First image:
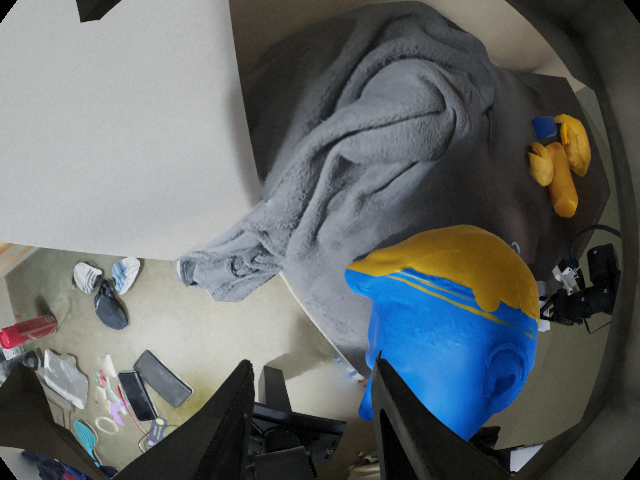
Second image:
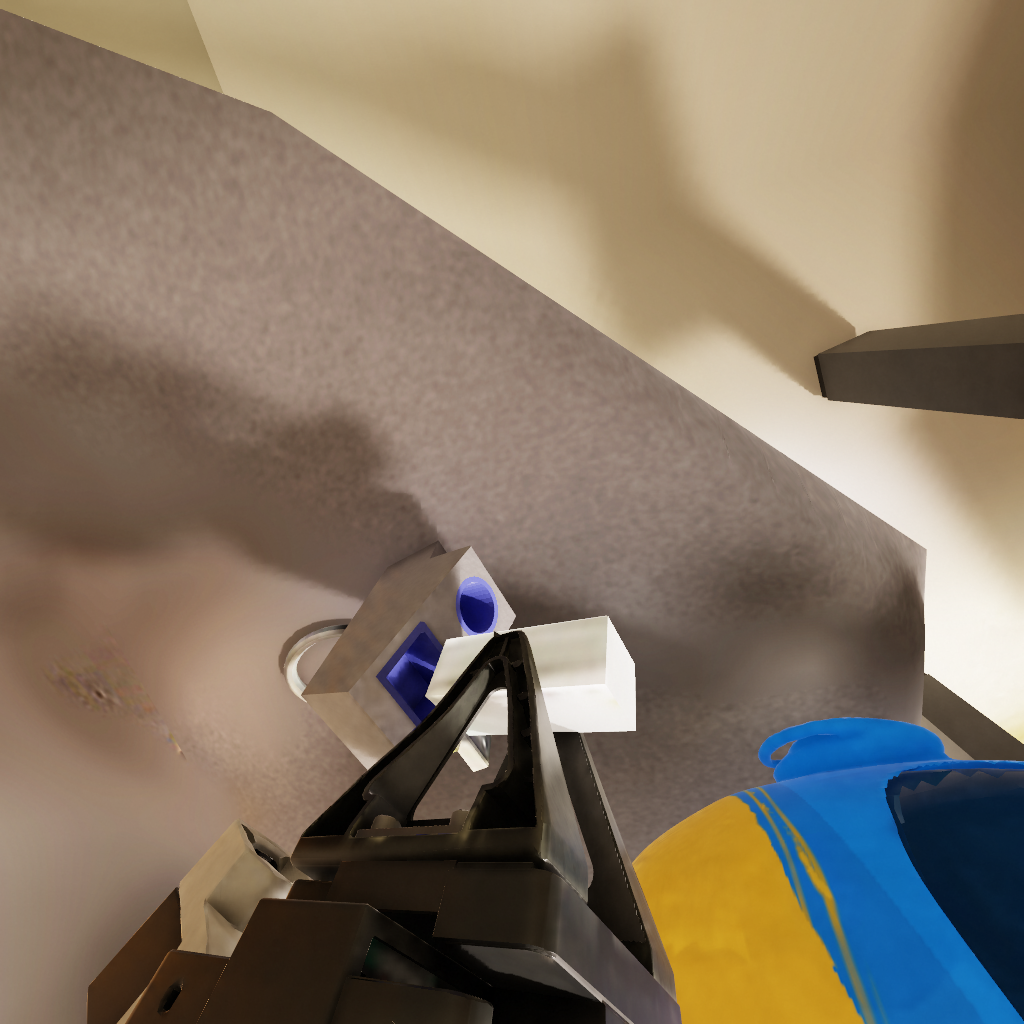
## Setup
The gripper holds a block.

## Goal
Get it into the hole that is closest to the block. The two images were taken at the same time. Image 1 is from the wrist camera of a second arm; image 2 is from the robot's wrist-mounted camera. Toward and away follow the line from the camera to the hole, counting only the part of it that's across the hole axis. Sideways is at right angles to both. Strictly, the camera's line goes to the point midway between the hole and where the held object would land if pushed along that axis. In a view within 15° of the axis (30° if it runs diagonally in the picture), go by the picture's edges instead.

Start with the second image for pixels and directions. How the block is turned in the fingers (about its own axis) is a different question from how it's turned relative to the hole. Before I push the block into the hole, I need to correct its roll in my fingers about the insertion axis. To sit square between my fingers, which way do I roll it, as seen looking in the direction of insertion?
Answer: Clockwise
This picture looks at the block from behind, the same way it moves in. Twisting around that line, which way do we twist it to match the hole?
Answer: Clockwise.
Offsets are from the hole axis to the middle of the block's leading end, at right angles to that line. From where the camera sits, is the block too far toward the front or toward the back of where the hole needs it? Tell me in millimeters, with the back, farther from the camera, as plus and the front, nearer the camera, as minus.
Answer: +4.7 mm
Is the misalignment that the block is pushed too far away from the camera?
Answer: Yes
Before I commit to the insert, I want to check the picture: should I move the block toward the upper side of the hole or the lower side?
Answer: Move it toward the upper side in the picture.
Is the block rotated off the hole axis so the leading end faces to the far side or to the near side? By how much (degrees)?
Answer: 9 deg to the near side
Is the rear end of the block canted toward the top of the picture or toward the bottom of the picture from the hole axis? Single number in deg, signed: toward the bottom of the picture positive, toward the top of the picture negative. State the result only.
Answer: 0
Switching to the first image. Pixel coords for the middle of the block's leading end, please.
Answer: (540, 303)
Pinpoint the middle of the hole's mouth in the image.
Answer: (541, 298)
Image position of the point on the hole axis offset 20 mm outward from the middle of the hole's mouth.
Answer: (542, 306)
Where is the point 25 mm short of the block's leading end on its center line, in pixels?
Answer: (541, 313)
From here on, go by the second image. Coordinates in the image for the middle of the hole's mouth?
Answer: (427, 681)
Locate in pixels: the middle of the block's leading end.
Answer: (458, 685)
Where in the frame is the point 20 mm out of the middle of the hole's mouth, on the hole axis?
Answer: (463, 678)
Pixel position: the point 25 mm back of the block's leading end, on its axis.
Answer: (513, 682)
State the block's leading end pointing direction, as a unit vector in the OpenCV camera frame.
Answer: [-0.87, 0.23, 0.44]
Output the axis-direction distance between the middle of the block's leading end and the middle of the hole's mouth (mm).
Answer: 12.3
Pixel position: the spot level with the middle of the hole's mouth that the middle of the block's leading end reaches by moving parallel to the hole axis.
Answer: (436, 687)
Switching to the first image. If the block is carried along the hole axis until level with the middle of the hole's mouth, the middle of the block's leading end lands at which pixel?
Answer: (539, 298)
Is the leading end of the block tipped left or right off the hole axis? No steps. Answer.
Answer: Right
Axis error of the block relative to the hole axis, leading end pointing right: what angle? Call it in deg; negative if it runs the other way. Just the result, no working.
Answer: 8
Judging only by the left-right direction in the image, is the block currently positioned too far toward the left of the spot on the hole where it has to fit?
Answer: Yes
